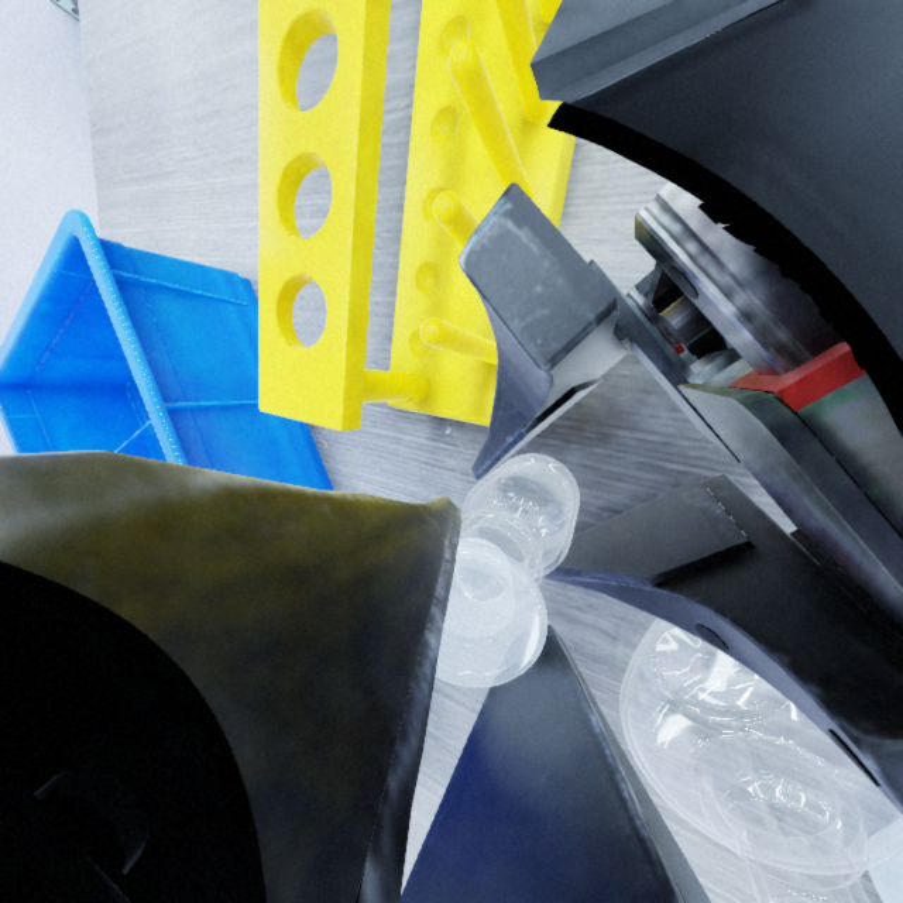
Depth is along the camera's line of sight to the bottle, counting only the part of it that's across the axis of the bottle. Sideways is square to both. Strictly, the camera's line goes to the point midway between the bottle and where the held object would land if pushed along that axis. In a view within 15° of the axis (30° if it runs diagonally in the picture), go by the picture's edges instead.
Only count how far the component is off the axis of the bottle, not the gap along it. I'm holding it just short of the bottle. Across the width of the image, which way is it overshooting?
To the left.

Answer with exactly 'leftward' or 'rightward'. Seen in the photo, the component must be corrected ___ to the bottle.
rightward

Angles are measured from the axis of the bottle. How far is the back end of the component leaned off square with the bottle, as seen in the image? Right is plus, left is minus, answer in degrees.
12°

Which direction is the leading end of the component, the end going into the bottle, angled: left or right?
left
